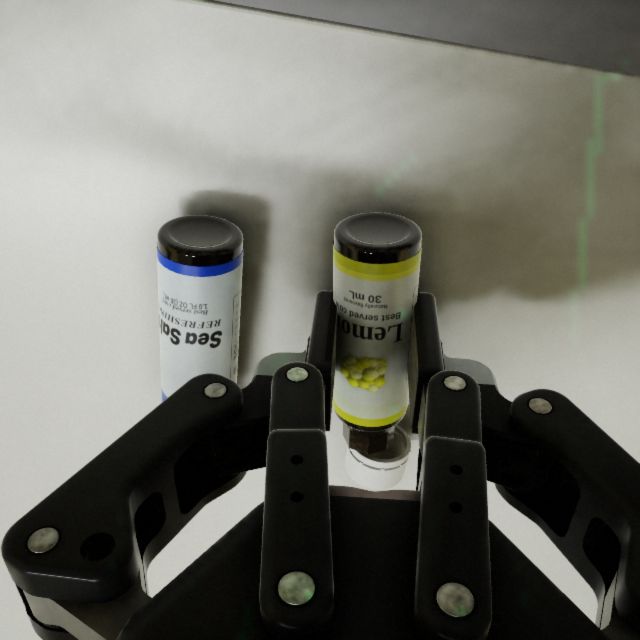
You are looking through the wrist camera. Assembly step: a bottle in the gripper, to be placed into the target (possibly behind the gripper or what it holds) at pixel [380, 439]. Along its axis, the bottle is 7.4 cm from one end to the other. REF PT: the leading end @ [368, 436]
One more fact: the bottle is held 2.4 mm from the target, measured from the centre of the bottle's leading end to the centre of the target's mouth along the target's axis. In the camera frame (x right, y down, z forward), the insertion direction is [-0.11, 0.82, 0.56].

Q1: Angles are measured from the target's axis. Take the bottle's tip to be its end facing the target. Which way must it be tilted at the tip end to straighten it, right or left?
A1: left
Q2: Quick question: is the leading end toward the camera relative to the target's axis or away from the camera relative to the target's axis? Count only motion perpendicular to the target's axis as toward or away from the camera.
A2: Toward
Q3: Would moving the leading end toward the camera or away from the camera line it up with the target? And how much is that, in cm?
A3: 0.2 cm away
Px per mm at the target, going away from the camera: 2.1
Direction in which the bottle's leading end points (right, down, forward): [0.01, 0.83, 0.55]
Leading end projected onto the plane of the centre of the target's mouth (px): [367, 441]
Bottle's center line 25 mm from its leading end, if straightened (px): [380, 376]
